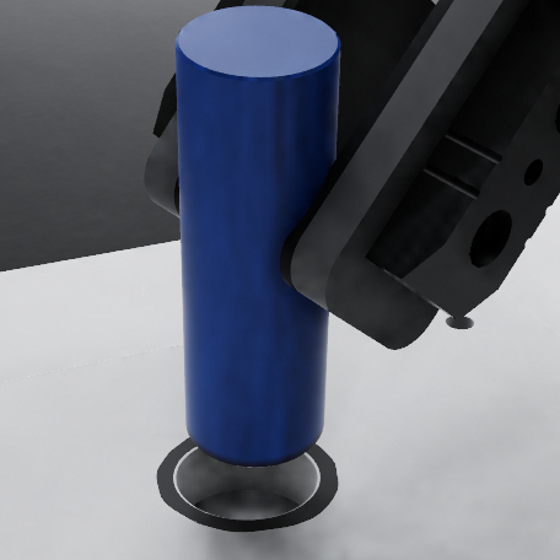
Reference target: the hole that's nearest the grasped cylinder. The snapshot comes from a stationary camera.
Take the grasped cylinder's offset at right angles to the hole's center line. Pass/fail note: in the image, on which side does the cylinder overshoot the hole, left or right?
Right
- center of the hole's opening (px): (247,475)
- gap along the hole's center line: 8.5 mm
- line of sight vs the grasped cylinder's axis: 48.5 deg
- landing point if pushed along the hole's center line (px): (254,483)
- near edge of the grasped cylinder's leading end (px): (255,470)

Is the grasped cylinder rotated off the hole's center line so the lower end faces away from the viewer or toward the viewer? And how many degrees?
away, 8.6 deg

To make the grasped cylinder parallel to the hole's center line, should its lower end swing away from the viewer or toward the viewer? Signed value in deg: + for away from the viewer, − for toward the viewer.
-8.6
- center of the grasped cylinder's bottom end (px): (255,422)
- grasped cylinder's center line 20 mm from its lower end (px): (256,282)

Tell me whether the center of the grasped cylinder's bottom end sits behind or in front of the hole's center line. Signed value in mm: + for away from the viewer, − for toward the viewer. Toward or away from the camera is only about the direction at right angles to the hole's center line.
-1.7
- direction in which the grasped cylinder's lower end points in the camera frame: [-0.04, 0.83, 0.56]
